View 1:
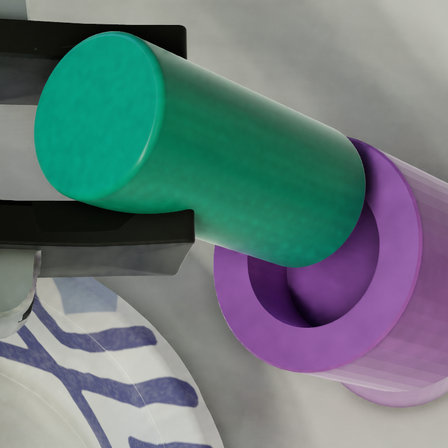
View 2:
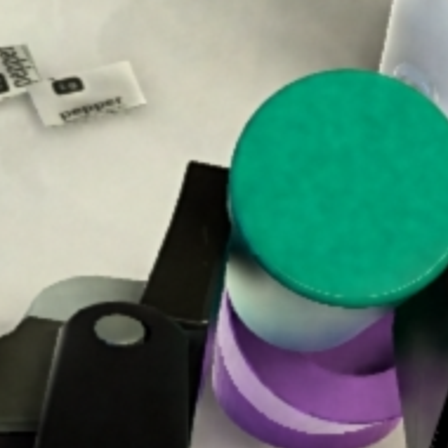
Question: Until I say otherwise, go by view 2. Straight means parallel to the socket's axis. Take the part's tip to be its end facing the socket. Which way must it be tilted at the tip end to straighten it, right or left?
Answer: left
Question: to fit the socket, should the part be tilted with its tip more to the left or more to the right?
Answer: left
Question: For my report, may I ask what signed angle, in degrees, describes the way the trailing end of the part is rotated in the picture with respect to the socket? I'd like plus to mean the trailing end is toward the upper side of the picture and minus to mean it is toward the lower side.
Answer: -3.1°
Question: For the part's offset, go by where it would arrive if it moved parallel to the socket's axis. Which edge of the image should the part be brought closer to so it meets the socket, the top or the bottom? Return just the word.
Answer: bottom
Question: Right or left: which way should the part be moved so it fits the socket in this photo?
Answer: right
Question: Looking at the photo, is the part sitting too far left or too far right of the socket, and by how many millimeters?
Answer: Too far left, 9.7 mm
